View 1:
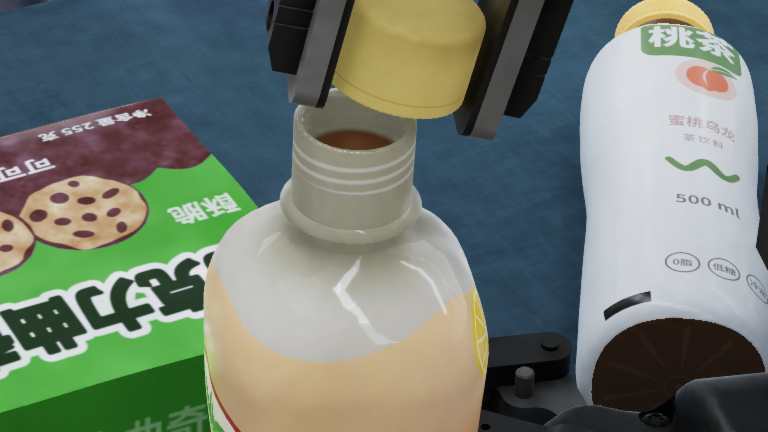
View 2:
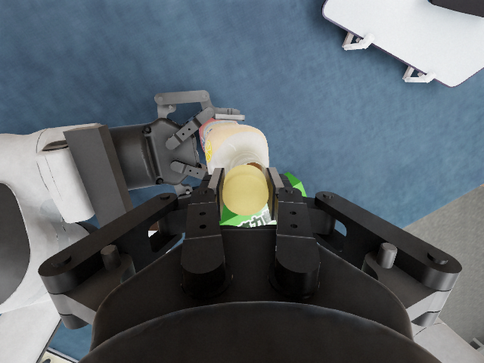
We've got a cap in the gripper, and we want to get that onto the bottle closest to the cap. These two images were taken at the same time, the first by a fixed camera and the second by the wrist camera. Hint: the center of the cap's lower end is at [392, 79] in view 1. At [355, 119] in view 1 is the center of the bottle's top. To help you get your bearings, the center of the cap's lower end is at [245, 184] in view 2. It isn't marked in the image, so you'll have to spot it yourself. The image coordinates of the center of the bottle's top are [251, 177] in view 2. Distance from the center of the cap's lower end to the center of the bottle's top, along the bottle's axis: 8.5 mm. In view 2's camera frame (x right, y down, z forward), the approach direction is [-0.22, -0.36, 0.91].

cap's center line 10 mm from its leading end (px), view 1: [405, 38]
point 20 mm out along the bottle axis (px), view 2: [259, 187]
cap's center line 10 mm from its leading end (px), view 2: [245, 190]
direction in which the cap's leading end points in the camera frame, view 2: [0.00, -0.40, 0.92]
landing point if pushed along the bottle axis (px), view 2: [242, 180]
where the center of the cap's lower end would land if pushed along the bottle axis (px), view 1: [390, 114]
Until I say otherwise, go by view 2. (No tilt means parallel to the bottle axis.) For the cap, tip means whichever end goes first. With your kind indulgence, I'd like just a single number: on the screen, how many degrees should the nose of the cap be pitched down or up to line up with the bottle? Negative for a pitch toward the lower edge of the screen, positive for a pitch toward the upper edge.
-2°
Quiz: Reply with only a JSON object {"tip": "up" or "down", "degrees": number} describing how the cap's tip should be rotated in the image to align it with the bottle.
{"tip": "down", "degrees": 2}
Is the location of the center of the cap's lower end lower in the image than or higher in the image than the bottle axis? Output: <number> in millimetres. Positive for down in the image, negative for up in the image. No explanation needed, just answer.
2
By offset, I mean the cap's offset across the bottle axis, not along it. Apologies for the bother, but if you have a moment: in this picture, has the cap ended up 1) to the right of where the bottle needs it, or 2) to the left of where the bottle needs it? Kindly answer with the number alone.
2
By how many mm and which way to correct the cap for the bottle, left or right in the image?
7 mm right
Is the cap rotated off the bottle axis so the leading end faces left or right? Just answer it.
right
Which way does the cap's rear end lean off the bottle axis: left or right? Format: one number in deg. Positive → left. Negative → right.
13
